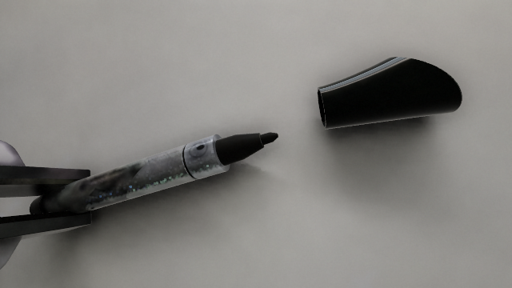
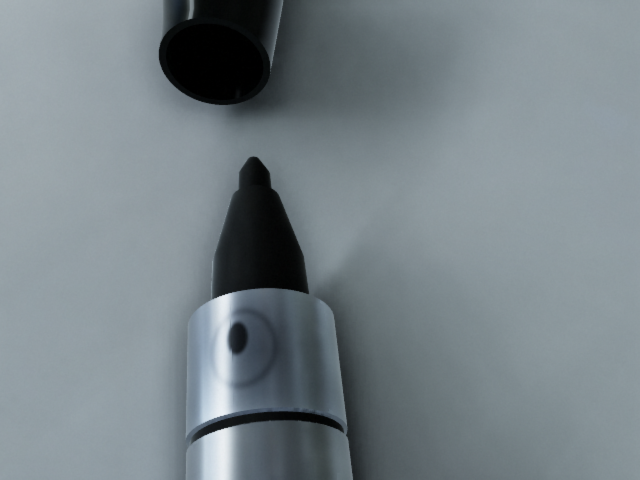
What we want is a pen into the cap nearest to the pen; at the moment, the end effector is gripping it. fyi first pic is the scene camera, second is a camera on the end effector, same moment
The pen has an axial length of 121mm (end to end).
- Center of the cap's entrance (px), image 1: (321, 108)
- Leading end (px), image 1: (278, 134)
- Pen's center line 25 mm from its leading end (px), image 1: (219, 153)
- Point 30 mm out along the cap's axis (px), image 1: (244, 124)
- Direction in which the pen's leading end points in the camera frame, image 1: [0.94, -0.29, -0.19]
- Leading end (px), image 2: (253, 158)
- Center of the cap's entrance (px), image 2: (215, 63)
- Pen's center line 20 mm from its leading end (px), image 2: (260, 295)
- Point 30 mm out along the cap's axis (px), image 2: (183, 237)
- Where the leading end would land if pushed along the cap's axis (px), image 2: (264, 68)
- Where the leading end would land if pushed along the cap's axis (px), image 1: (325, 126)
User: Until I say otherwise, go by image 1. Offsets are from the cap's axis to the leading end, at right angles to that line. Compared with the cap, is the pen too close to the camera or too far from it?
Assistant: Too close
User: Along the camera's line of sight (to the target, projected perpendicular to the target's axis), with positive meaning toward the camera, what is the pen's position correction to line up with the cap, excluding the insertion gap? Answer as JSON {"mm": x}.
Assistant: {"mm": -1.9}
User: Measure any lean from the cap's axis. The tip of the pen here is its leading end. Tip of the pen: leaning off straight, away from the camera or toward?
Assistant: Away
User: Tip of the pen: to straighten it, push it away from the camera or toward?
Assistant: Toward
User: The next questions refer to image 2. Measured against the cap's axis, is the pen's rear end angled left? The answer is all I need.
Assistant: No
